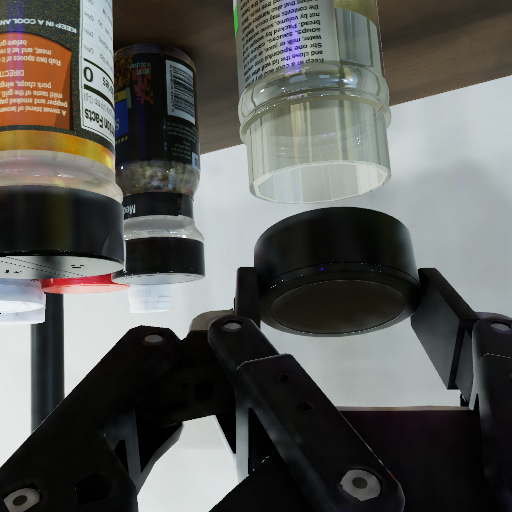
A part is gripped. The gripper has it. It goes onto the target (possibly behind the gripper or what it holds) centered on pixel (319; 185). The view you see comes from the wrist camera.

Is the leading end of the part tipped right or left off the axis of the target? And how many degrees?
0°
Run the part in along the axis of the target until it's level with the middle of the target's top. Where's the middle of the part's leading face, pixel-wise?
(325, 183)
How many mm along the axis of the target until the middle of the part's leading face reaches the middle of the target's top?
24.7 mm
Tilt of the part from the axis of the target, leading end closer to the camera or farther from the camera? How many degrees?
Farther, 21°
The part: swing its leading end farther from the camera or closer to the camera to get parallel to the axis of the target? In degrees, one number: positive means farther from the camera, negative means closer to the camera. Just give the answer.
-21
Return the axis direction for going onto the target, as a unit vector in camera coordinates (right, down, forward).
[-0.06, -0.98, 0.16]
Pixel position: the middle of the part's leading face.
(331, 251)
